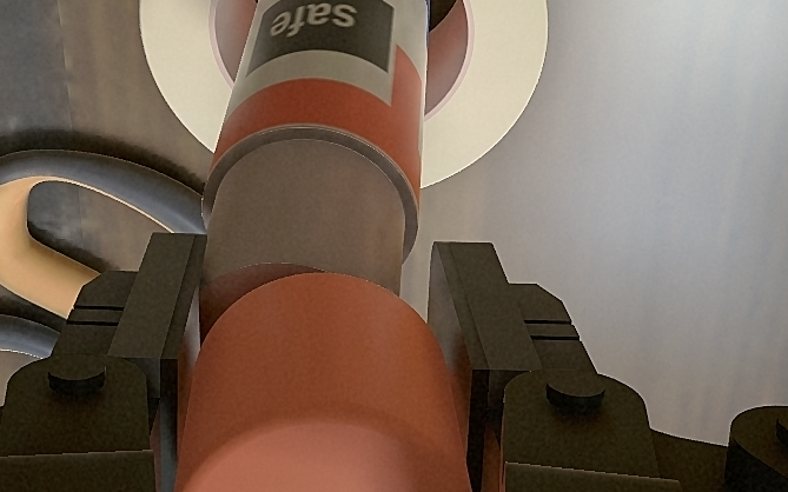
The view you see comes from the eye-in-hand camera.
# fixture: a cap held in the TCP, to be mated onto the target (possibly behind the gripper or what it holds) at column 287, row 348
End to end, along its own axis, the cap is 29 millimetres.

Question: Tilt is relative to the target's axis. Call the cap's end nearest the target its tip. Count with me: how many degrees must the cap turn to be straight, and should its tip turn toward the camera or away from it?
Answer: 17 degrees, toward the camera.
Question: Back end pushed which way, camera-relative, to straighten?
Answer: Away from the camera.
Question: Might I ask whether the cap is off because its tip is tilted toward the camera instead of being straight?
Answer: No
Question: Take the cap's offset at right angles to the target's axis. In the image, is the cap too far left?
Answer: No
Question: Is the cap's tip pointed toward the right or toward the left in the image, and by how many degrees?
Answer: Toward the left, 4°
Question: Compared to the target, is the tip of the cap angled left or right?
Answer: Left.
